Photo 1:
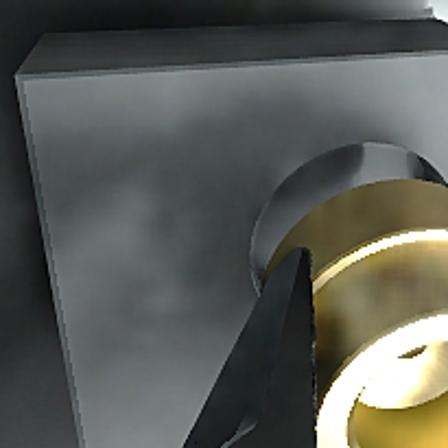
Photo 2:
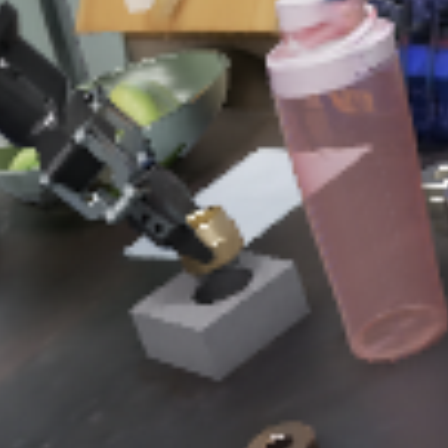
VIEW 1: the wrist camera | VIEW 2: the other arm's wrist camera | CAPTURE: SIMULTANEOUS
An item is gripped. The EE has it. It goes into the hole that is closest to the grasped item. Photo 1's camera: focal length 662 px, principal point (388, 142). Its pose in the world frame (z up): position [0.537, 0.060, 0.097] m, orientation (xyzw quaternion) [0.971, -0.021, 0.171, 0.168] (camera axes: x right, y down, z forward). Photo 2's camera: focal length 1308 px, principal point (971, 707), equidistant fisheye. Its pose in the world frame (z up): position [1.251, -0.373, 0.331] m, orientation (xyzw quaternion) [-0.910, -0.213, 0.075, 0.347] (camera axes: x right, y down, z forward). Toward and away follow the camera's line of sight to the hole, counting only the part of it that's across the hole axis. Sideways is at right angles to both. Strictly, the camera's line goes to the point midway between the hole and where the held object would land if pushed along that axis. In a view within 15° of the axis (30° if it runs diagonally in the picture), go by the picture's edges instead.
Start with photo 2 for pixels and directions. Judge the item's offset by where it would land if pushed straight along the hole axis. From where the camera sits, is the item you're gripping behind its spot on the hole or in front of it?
Behind
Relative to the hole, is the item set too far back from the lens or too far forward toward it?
Too far back from the lens, 3 mm.
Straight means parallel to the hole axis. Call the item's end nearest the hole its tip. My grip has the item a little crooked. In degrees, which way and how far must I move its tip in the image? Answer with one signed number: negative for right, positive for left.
7°
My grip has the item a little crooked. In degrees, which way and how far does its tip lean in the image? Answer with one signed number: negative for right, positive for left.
-7°
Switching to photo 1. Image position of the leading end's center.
(384, 287)
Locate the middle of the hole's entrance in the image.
(359, 245)
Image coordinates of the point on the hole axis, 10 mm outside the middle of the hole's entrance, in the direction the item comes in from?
(376, 271)
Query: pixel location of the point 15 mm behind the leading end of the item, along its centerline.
(411, 349)
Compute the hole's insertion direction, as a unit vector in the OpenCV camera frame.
[-0.34, -0.32, 0.89]
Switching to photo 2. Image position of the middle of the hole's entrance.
(222, 286)
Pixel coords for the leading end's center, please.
(215, 256)
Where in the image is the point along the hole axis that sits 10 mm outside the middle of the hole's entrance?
(218, 272)
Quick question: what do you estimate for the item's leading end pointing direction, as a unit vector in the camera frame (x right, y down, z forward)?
[0.10, 0.63, 0.77]
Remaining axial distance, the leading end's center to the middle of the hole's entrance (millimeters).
19 mm
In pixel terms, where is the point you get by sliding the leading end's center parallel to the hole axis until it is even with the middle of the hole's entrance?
(224, 283)
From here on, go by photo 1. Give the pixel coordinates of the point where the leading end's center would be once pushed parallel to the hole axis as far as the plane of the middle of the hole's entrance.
(350, 235)
